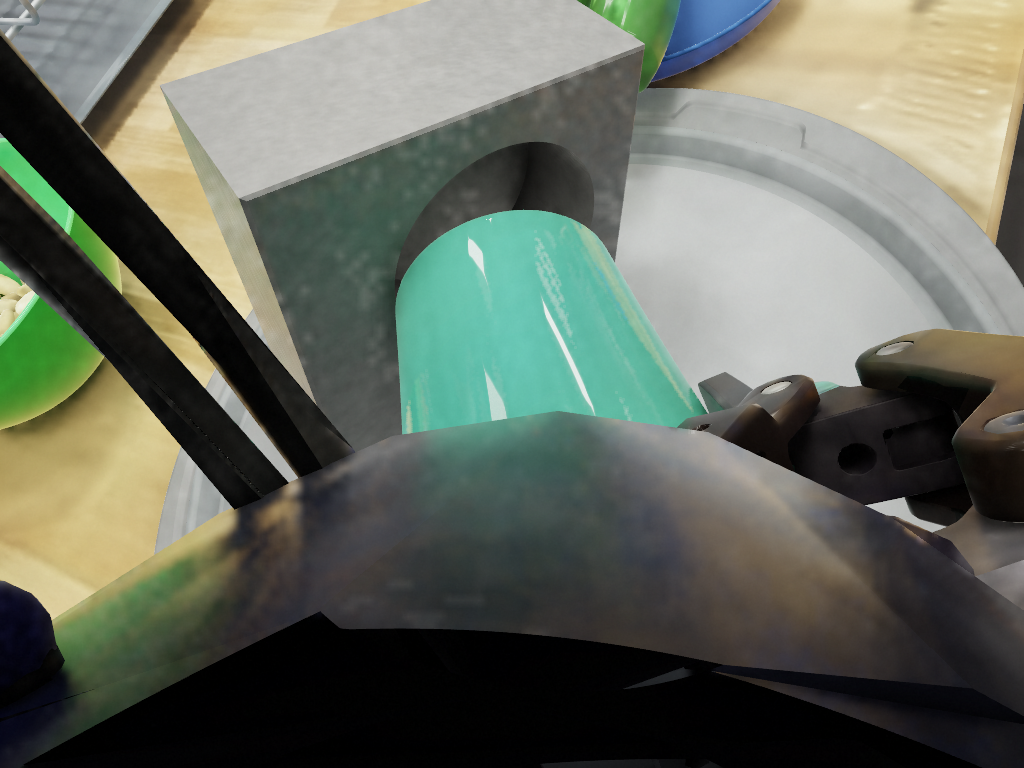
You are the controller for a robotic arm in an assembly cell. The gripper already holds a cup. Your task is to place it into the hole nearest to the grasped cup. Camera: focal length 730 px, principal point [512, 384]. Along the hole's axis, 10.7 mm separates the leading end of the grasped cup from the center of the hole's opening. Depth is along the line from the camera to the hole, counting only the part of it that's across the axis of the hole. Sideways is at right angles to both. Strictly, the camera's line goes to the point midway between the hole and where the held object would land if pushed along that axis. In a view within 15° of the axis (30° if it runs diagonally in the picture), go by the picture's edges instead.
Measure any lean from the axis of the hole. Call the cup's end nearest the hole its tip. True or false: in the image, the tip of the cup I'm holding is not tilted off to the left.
True
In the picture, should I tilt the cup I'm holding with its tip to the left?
Yes
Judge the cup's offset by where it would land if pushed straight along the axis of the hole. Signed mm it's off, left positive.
5.8 mm
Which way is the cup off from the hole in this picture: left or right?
left
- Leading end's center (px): [503, 285]
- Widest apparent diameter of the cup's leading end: 206 px
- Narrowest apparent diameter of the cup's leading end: 137 px
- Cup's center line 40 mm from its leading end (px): [539, 407]
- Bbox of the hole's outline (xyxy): [395, 142, 593, 344]
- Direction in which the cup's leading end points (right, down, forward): [-0.22, -0.80, 0.56]
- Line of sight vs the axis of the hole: 51°
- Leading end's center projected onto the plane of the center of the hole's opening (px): [481, 263]
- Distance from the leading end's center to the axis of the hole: 6.2 mm
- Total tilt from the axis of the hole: 21°
